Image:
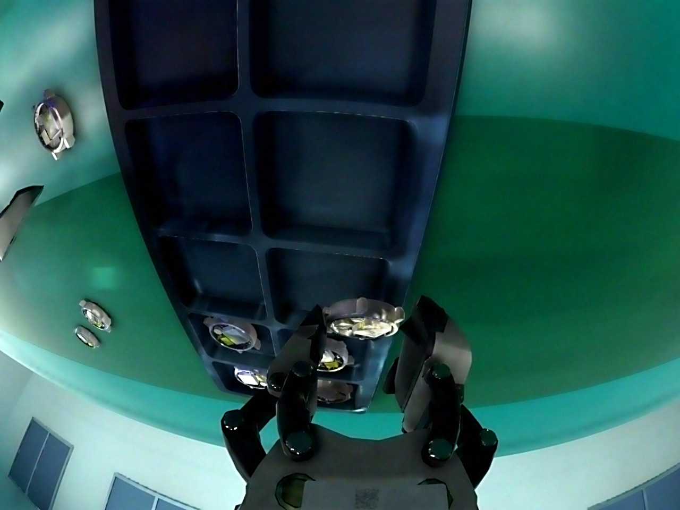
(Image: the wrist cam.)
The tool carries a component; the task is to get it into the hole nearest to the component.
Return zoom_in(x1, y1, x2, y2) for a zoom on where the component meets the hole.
zoom_in(160, 120, 550, 510)
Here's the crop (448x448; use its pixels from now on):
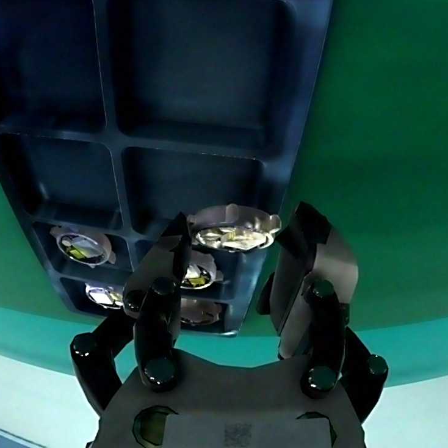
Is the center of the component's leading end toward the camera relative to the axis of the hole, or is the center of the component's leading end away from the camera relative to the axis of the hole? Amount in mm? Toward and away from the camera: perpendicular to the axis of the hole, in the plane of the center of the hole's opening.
Toward, 3.2 mm
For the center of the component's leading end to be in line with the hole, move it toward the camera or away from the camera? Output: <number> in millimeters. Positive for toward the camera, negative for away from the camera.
-3.2
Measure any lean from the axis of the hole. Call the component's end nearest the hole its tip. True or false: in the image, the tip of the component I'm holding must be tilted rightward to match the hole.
True
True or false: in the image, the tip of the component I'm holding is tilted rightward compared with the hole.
False
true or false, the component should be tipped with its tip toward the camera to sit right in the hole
false
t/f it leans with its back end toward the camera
false
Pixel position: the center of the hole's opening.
(191, 202)
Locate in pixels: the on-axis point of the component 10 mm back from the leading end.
(232, 240)
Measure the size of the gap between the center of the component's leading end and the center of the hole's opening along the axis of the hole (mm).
9.8 mm
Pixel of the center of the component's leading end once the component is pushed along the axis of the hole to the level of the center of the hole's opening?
(235, 203)
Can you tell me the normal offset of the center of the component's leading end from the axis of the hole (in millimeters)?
20.9 mm
